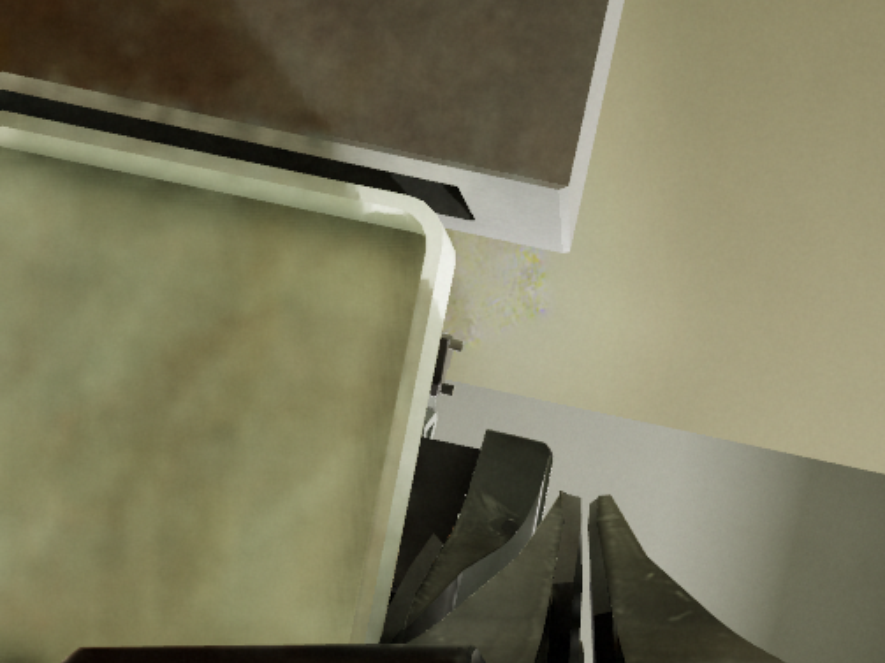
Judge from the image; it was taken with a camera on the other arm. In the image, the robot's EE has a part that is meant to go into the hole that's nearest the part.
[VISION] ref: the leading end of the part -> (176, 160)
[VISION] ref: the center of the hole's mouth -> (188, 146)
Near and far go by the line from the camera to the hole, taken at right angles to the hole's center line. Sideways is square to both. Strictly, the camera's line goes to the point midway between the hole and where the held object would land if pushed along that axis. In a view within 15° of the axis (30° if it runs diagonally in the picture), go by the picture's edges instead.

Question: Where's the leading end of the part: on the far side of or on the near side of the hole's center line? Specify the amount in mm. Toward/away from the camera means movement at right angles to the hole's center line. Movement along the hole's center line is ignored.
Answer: Near side, 2.2 mm
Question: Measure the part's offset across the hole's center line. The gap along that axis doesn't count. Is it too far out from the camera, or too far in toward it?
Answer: Too far in toward the camera, 2.2 mm.
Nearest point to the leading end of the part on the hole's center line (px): (184, 165)
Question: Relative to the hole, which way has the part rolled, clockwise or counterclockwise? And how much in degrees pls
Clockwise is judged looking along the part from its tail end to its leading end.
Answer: Clockwise, 3.4°
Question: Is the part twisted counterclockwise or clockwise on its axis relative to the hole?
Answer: Clockwise
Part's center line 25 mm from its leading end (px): (142, 334)
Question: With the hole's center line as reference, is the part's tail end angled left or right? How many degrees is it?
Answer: Right, 0.9°
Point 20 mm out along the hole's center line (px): (159, 281)
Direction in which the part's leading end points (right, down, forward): [0.19, -0.98, -0.01]
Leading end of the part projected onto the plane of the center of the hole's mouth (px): (180, 140)
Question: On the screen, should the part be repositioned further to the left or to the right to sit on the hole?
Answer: It should be repositioned further to the right.
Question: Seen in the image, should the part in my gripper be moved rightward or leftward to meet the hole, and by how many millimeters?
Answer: Rightward, 1.1 mm
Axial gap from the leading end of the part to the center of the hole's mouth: 2.9 mm
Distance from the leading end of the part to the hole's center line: 2.4 mm
